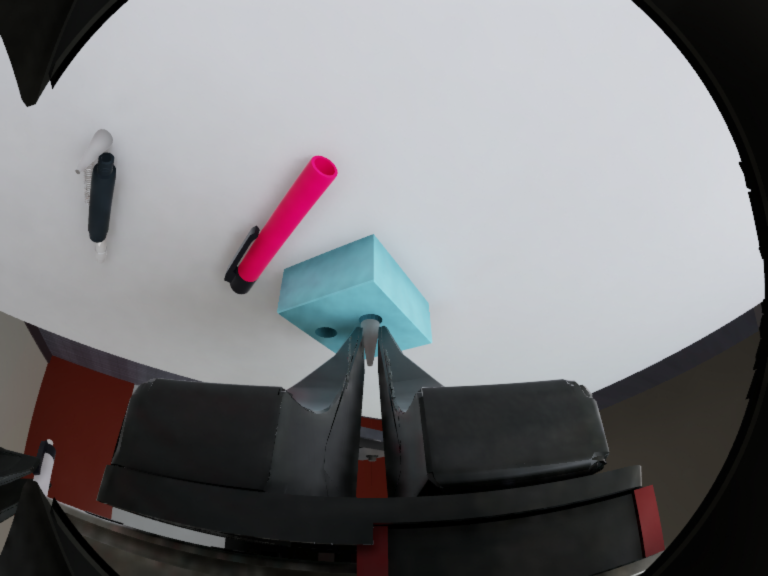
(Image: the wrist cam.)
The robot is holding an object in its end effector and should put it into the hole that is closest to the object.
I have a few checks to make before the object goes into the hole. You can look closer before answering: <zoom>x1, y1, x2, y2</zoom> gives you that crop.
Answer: <zoom>330, 290, 430, 390</zoom>
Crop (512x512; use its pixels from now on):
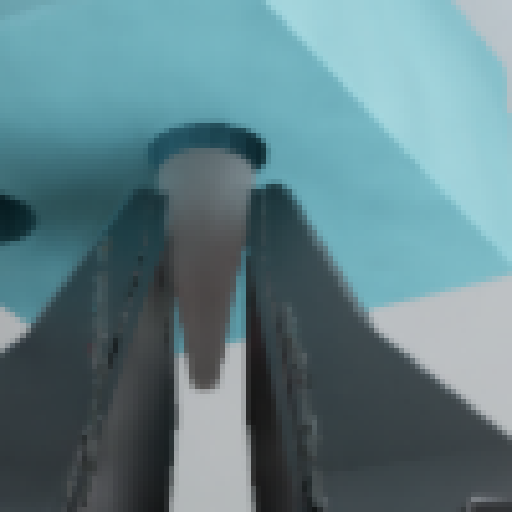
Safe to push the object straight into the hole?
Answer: Not yet. Tilt the object's back end 3° further from the camera, pivoting on its leading end. Then guide it straight in.
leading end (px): (206, 174)
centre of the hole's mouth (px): (207, 154)
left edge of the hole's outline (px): (146, 154)
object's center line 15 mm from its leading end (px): (205, 339)
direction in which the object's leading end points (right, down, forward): [-0.02, -0.79, 0.62]
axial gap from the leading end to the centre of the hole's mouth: 1.9 mm
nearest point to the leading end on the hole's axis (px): (207, 174)
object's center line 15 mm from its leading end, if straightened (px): (206, 343)
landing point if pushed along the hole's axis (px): (206, 154)
